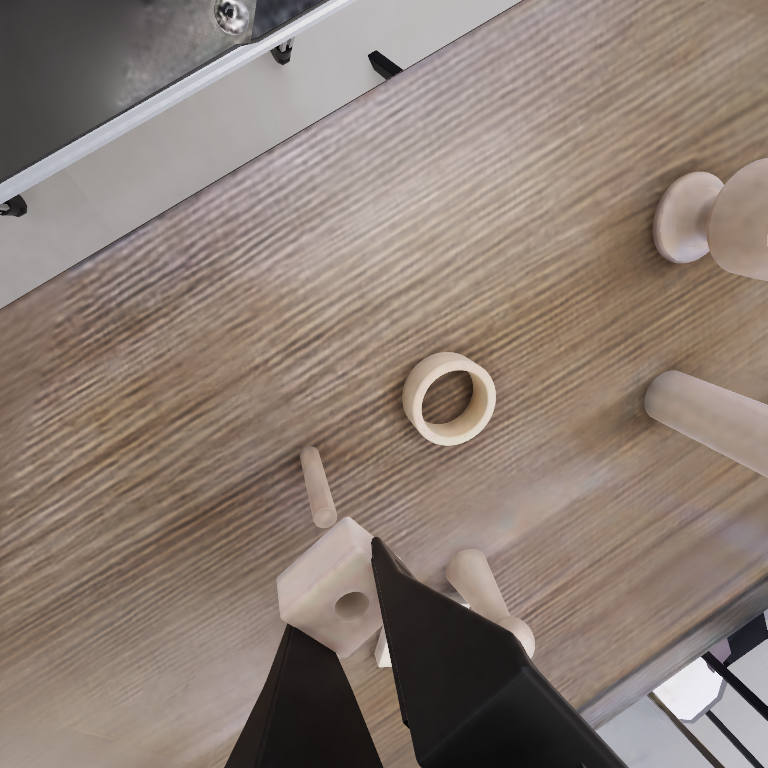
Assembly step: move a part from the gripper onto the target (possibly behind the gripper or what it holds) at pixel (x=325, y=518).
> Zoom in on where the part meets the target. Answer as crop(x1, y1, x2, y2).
crop(250, 490, 440, 680)
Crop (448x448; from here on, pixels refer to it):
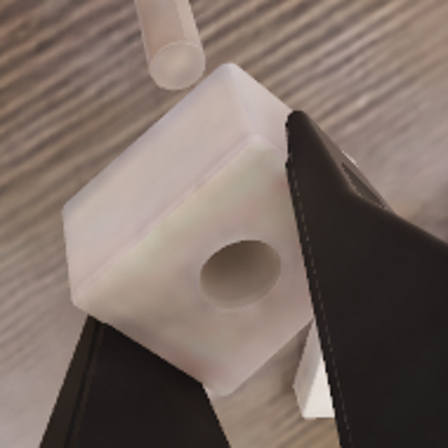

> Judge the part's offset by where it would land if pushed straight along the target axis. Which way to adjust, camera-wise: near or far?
Near.

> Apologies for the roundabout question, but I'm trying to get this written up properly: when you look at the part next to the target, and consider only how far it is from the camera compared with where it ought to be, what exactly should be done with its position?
Move it closer to the camera

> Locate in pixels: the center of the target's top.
[178, 67]

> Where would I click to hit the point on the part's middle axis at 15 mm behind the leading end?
[238, 270]

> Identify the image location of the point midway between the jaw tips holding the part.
[237, 220]

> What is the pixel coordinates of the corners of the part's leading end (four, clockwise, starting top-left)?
[56, 210], [227, 54], [358, 164], [201, 306]

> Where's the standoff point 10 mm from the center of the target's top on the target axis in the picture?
[188, 108]

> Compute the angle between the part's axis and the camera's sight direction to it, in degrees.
42.8 deg

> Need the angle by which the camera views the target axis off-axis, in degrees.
35.9 deg

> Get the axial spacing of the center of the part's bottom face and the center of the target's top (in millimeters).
23.1 mm

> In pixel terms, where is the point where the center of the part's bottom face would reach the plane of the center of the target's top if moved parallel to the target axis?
[187, 83]

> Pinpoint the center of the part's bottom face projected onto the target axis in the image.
[203, 168]

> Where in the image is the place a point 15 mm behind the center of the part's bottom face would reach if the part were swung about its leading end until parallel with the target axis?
[235, 270]
